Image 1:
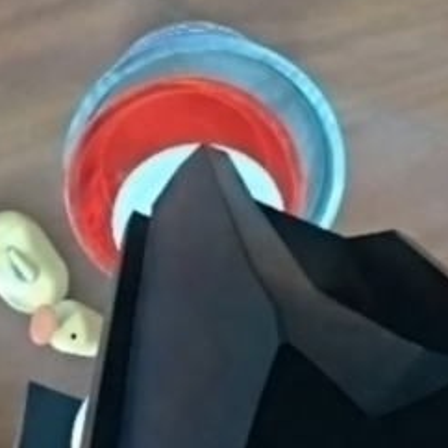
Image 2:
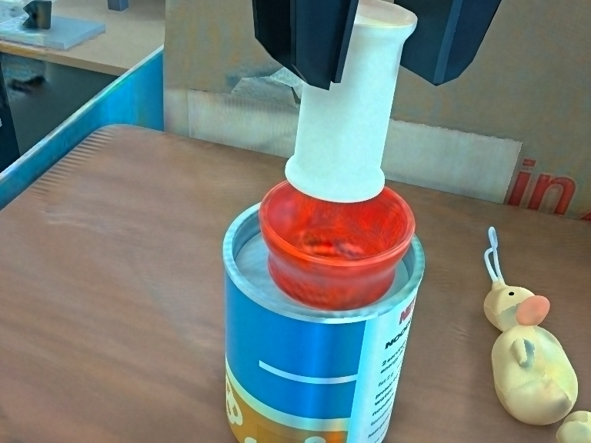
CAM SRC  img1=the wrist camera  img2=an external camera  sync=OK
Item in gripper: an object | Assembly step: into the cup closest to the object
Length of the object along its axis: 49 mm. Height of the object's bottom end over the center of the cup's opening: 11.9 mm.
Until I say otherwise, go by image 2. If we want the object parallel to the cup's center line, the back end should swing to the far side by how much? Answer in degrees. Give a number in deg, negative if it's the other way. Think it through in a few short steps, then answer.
If it were straight, the object would be seen about 58° from end-on
It's seen about 63° from end-on
Its back end leans 63 - 58 = 5° to the far side, so its leading end points to the near side
=> -5

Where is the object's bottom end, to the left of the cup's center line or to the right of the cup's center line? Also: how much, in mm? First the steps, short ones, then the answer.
Leading end at (334, 178), cup at (337, 212)
Gap along the axis ≈ 11.9 mm
Pushed straight in, it lands at (330, 211)
Its miss has a component of 6.5 px left
Scale that way ≈ 3.3 px/mm
Offset = 6.5 / 3.3 = 2.0 mm
=> 2.0 mm left

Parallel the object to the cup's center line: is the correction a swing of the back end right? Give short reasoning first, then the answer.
Leading end at (334, 178)
30 mm back along its center line: (349, 80)
If it were straight, that would be at (344, 83)
The difference has a component of 5.1 px right
At about 3.72 px/mm, that's 5.1 / 3.72 = 1.4 mm
Its back end leans asin(1.4 / 30) = 3° that way, so its leading end points left
=> no
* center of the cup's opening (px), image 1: (186, 199)
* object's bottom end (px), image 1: (198, 221)
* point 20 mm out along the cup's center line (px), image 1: (189, 246)
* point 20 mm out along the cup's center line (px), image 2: (343, 155)
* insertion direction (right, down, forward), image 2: [-0.05, 0.81, 0.59]
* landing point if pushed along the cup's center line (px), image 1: (195, 196)

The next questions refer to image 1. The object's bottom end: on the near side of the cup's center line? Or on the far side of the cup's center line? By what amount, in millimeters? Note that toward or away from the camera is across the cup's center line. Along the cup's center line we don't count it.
0.6 mm to the near side
